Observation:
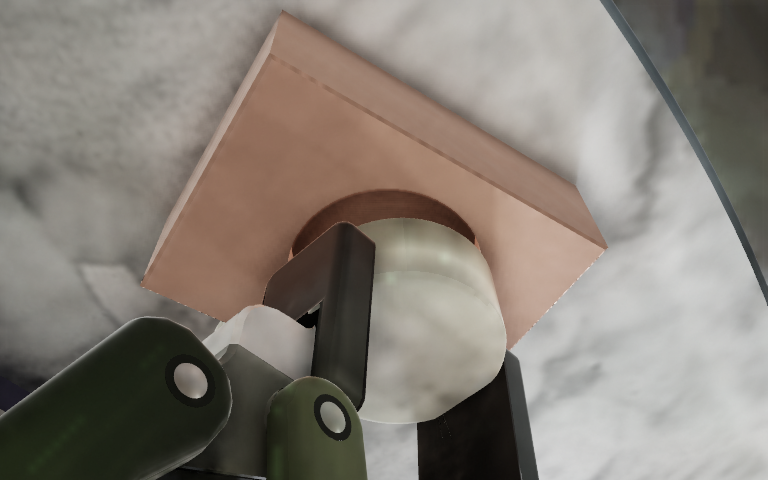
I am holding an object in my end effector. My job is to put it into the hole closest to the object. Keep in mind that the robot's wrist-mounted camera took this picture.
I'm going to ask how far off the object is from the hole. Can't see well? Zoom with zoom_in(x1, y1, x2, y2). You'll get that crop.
zoom_in(230, 40, 600, 410)
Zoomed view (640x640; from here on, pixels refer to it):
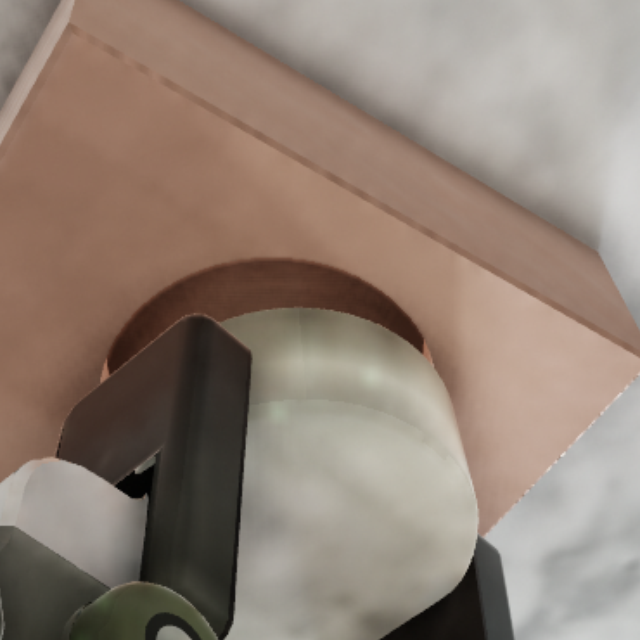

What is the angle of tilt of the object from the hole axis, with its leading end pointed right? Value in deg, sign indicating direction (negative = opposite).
0

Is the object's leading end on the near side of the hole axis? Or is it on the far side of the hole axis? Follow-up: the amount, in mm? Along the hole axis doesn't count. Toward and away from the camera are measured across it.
far side, 4 mm

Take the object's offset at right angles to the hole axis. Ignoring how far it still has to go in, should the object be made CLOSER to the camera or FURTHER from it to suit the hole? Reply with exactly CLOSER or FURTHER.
CLOSER

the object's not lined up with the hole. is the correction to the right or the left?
to the left

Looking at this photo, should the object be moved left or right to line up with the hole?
It should be moved left.

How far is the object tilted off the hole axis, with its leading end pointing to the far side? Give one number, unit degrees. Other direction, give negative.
-1
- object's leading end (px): (291, 444)
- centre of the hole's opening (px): (268, 404)
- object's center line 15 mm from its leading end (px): (299, 537)
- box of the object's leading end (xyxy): [126, 306, 454, 562]
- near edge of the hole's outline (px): (256, 257)
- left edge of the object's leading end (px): (127, 456)
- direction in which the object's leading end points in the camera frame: [-0.04, -0.57, 0.82]
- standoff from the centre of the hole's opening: 2 mm
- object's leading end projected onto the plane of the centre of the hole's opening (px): (290, 433)
